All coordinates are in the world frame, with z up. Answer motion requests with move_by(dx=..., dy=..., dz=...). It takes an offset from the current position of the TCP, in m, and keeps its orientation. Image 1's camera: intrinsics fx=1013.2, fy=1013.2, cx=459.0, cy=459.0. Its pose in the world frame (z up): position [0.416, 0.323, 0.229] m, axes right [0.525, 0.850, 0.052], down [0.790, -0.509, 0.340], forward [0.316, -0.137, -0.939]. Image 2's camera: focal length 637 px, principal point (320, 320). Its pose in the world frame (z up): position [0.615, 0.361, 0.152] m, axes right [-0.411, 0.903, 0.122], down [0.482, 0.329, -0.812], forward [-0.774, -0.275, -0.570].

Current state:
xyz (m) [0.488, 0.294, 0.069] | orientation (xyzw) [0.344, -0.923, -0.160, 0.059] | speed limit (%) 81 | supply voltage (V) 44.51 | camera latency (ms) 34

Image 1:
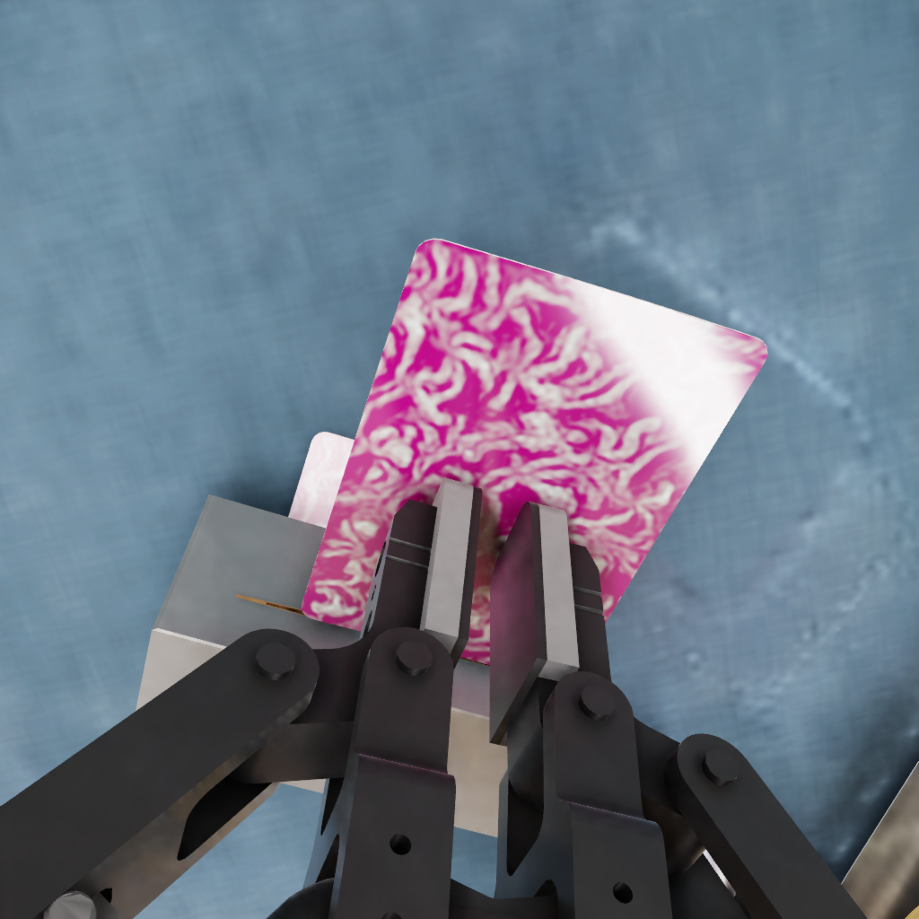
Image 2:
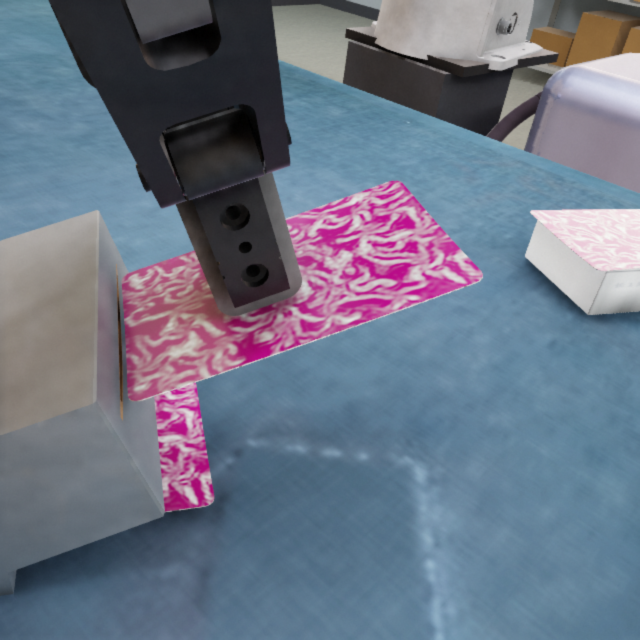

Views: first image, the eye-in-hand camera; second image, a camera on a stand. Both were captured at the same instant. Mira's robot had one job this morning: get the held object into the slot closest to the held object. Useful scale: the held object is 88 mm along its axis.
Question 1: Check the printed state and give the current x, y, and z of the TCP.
[0.488, 0.294, 0.069]
